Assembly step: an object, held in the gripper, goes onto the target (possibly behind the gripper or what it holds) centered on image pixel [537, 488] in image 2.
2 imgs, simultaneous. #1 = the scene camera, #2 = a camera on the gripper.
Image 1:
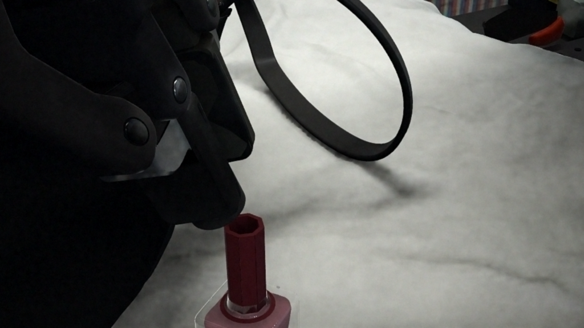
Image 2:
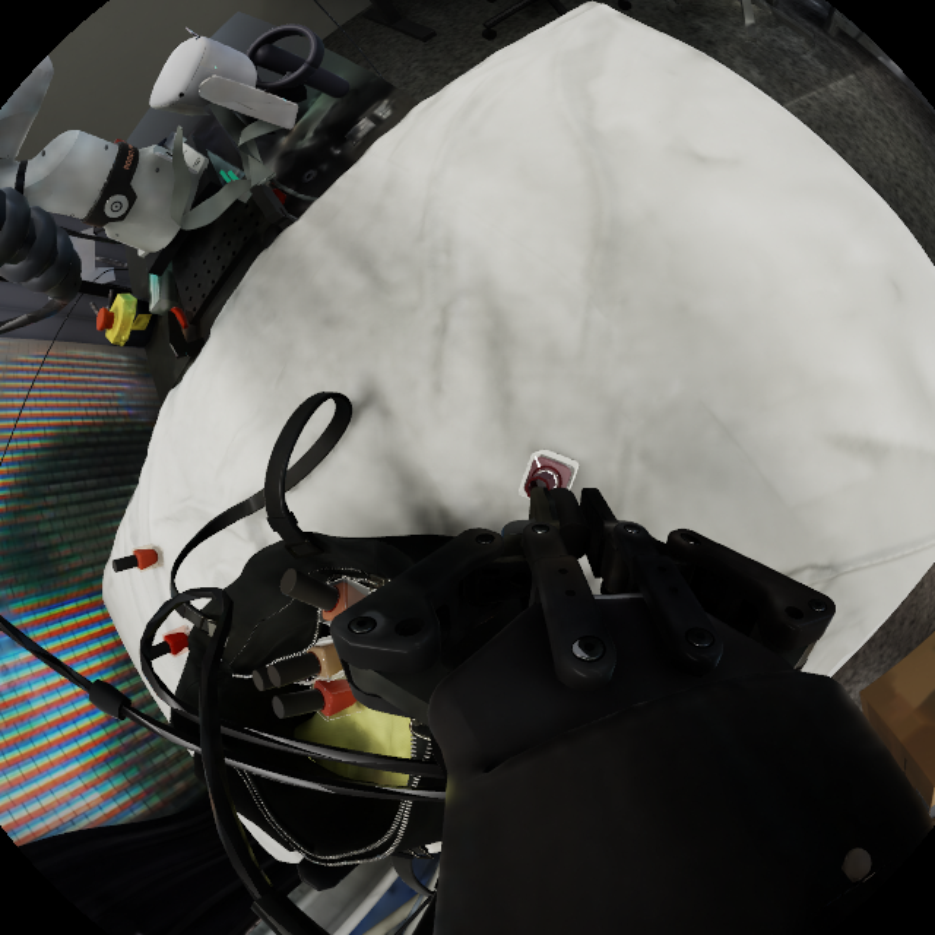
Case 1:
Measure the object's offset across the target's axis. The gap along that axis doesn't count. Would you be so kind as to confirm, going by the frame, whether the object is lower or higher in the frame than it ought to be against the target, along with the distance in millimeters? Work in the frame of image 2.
Lower, 5 mm

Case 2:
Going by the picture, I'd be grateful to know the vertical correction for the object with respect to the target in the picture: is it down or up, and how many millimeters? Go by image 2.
Up, 5 mm

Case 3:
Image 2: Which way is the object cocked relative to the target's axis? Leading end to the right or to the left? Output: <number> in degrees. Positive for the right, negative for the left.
-15

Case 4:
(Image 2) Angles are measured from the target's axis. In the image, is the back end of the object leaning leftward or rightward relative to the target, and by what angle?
Rightward, 15°

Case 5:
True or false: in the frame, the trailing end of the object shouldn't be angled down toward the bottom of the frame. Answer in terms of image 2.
True
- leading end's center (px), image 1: (217, 207)
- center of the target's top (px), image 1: (243, 224)
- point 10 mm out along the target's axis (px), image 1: (242, 197)
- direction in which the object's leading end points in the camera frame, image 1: [0.30, 0.68, 0.67]
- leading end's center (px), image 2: (558, 504)
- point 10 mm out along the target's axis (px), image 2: (534, 491)
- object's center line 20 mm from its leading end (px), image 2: (565, 524)
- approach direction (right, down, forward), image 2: [0.32, -0.08, 0.94]
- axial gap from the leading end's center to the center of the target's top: 14 mm
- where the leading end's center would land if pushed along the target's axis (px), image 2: (561, 499)
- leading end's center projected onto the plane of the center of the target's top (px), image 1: (220, 247)

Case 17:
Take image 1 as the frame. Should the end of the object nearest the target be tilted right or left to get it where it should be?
left

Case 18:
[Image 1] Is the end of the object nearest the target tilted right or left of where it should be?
right
